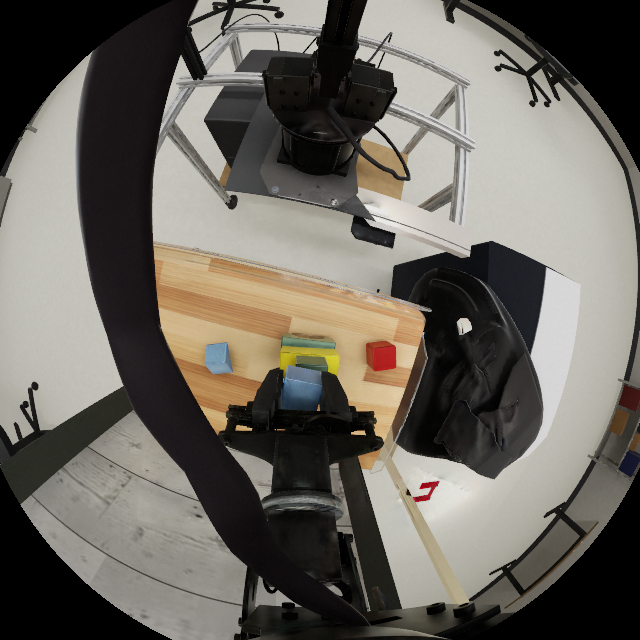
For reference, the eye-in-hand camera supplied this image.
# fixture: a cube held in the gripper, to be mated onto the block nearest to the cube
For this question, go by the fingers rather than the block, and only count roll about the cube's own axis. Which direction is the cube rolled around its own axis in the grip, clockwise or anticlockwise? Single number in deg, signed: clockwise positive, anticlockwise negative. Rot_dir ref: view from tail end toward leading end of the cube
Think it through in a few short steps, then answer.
Across its leading end, its midline runs from (284, 379) to (317, 386)
Square in the fingers, that would run from (283, 382) to (317, 383)
So it's rolled about 9° clockwise
=> 9
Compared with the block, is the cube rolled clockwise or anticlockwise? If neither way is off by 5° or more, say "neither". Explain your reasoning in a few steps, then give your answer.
Across its leading end, its midline runs from (284, 379) to (317, 386)
Matched to the block, that would run from (283, 382) to (317, 383)
So it's rolled about 9° clockwise
=> clockwise
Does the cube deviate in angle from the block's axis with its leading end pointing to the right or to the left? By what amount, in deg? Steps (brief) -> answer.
Leading end at (300, 383)
30 mm back along its center line: (300, 398)
If it were straight, that would be at (300, 397)
The difference has a component of 0.0 px to the left
At about 1.35 px/mm, that's 0.0 / 1.35 = 0.0 mm
Its tail end leans asin(0.0 / 30) = 0° that way
=> 0°
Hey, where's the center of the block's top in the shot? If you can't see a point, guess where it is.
(310, 380)
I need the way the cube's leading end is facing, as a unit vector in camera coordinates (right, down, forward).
[-0.08, -0.13, 0.99]
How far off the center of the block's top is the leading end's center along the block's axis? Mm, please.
Can't tell exactly from this far: about 0 to 22 mm. A closer look would settle it.
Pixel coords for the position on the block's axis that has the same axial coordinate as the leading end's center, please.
(311, 382)
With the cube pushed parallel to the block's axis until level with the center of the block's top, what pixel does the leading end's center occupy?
(300, 380)
